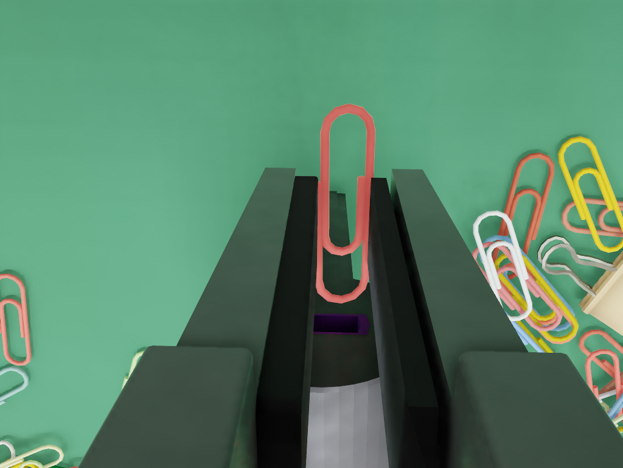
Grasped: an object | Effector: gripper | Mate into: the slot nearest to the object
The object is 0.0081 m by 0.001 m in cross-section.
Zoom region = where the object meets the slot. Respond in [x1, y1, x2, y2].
[190, 60, 540, 410]
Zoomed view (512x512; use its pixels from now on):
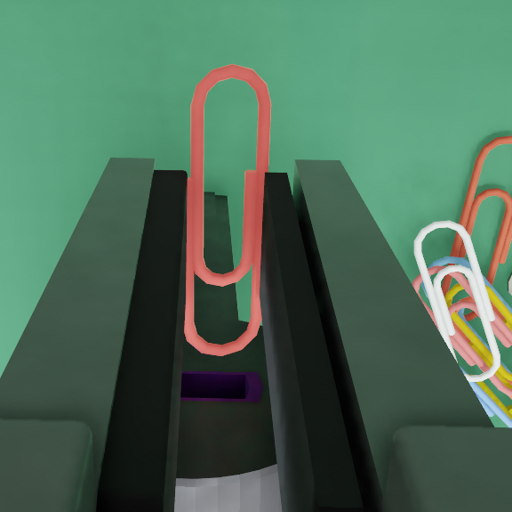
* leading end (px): (221, 356)
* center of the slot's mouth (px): (192, 385)
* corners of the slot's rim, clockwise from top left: (136, 372), (249, 374), (250, 399), (132, 396)
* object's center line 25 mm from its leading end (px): (226, 95)
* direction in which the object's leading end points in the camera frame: [0.00, 0.95, 0.32]
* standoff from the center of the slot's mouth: 3.4 mm
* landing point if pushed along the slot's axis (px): (221, 386)
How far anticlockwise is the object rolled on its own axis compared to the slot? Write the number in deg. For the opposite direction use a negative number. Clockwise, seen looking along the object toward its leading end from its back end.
15
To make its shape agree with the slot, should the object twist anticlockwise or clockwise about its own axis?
clockwise
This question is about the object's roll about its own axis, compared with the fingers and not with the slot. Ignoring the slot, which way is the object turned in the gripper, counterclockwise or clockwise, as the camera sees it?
It's turned counterclockwise in the gripper.
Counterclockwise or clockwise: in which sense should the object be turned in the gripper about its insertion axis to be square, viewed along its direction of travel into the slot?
Clockwise
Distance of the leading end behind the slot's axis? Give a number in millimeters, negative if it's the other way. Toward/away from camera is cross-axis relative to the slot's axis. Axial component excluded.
-0.1
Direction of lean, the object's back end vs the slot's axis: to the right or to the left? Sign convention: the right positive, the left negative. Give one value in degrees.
1
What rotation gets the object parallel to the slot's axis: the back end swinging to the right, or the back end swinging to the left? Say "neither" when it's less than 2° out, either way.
neither
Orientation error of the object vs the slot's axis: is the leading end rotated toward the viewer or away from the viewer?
toward
